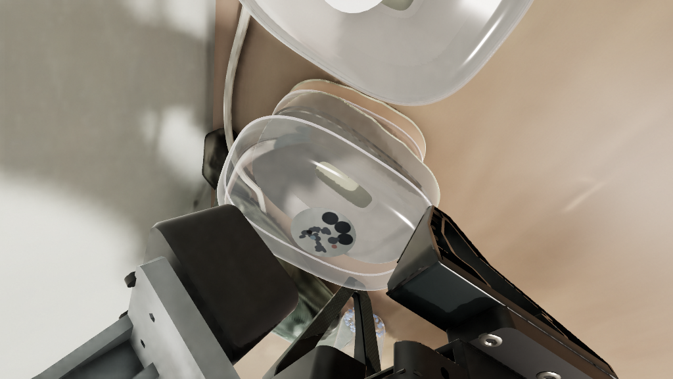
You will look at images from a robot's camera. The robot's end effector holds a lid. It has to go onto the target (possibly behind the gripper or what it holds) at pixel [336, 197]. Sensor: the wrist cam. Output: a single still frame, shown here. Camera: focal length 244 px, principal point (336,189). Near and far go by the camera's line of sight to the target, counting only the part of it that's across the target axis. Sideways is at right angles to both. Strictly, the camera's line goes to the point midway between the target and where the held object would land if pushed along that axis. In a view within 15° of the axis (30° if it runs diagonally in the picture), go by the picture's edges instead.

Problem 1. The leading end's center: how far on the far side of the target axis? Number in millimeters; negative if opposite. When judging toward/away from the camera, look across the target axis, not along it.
-2
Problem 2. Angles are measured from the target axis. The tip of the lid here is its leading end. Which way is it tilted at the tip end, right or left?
left
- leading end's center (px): (329,210)
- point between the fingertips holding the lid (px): (389,254)
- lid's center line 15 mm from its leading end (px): (325,225)
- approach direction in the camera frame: [0.29, -0.52, 0.81]
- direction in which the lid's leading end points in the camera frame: [0.14, -0.55, 0.83]
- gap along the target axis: 17 mm
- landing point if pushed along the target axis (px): (336,195)
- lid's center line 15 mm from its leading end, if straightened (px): (321,224)
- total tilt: 9°
